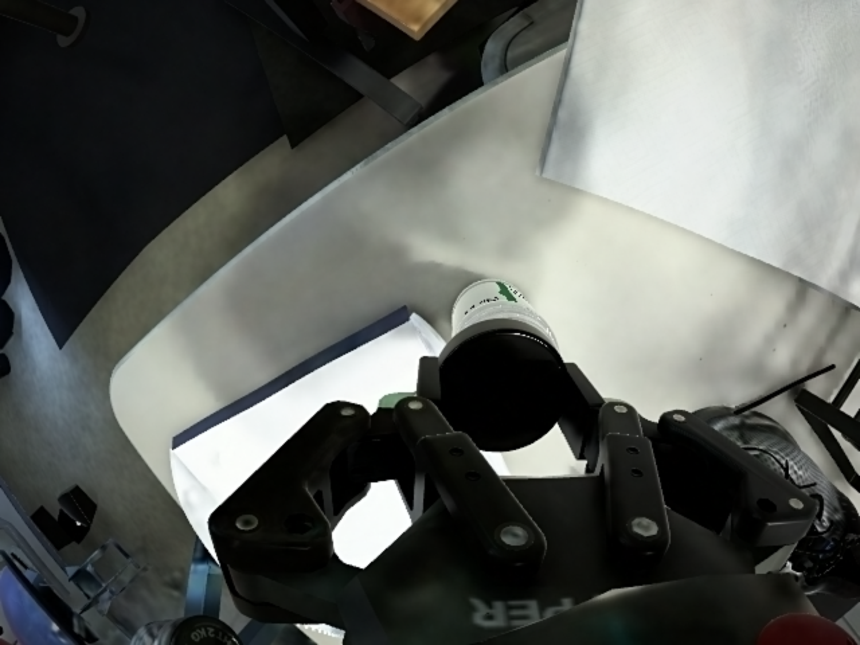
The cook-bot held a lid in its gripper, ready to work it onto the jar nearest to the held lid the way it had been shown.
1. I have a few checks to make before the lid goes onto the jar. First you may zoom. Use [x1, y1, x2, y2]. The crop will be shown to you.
[390, 260, 640, 510]
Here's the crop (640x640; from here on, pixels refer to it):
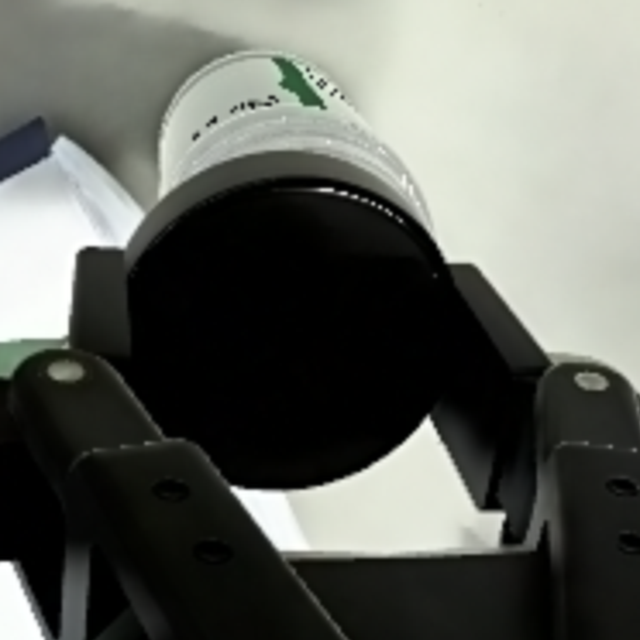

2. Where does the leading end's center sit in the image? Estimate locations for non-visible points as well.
(278, 308)

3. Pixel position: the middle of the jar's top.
(305, 282)

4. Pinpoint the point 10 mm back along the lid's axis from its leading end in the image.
(286, 337)

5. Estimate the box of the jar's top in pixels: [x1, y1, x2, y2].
[169, 149, 437, 405]

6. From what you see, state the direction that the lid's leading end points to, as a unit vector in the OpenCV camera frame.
[0.02, -0.29, 0.96]

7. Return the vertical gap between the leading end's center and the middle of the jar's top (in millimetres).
9.1 mm

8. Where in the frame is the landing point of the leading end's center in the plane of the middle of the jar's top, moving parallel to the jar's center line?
(273, 288)

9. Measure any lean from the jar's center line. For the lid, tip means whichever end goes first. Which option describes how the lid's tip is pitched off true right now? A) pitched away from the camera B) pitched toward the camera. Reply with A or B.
B

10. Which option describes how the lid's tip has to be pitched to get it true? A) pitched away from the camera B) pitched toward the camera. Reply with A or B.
A

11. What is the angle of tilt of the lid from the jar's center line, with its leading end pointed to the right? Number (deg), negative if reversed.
-1
